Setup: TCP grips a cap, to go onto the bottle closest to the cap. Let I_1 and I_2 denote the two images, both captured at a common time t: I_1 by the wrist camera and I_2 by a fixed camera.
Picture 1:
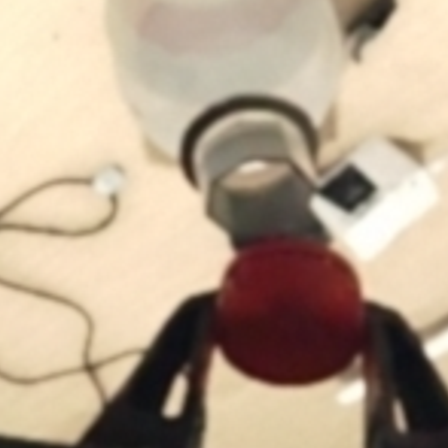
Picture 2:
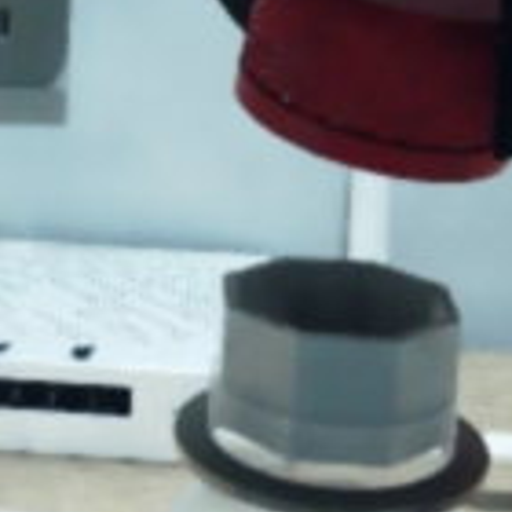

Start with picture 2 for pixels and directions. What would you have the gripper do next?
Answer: Swing the cap's back end 10° left and 8° to the far side, pivoting on its leading end. Shift the cap 2.2 mm left and 11.7 mm to the near side. Then guide it straight on.
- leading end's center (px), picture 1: (291,289)
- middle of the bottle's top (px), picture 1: (260,200)
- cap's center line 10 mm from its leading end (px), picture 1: (289,325)
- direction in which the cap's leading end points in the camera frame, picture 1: [0.01, -0.65, 0.76]
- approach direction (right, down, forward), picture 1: [-0.20, -0.66, 0.72]
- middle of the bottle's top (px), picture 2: (338,295)
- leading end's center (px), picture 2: (371,116)
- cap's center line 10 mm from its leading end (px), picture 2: (394,33)
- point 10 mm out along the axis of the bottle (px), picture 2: (344,204)
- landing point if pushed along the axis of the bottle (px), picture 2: (361,261)
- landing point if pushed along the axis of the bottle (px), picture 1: (277,234)
